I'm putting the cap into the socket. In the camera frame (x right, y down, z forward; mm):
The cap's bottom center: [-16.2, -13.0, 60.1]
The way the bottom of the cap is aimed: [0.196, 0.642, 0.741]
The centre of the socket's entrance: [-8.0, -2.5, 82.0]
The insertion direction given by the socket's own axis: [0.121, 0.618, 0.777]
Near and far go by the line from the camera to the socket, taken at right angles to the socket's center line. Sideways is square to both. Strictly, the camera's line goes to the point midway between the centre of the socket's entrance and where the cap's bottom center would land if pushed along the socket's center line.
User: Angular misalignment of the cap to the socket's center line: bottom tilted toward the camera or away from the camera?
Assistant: toward

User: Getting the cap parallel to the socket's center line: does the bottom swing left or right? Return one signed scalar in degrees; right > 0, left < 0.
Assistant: -3.3

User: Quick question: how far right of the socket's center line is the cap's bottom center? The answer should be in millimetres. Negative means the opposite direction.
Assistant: -7

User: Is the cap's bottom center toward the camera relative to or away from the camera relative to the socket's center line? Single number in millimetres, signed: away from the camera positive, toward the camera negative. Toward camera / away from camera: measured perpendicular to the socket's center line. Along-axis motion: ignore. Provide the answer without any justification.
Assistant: -3
